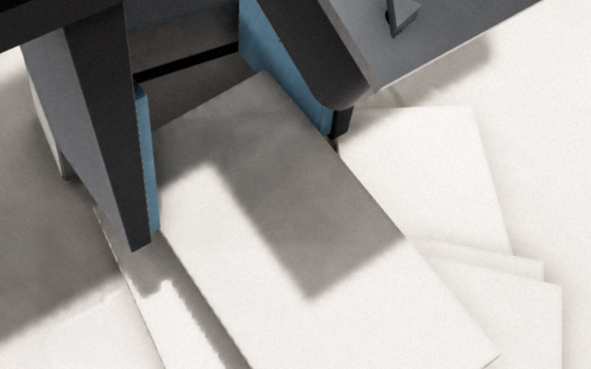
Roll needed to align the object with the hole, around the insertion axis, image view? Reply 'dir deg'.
cw 6
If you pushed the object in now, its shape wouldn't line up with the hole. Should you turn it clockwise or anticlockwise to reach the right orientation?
Turn it clockwise.
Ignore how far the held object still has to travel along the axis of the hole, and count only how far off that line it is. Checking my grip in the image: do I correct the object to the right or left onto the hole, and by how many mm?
Right, 1.3 mm
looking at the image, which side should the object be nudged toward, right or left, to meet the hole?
right
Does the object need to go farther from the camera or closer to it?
Farther from the camera, by 5.0 mm.
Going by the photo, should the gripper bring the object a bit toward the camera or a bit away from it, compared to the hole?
A bit away from the camera, 5.0 mm.
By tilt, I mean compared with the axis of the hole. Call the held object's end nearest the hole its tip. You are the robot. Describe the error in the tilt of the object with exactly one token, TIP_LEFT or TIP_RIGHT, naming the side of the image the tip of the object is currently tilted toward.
TIP_LEFT
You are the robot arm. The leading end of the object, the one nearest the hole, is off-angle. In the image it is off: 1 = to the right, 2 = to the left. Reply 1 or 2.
2
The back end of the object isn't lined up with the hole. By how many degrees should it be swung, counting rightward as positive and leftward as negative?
-8°
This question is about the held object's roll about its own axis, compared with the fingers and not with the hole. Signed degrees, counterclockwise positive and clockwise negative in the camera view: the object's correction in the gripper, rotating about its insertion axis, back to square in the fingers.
-6°
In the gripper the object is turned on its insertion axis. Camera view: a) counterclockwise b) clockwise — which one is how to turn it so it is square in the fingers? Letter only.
b
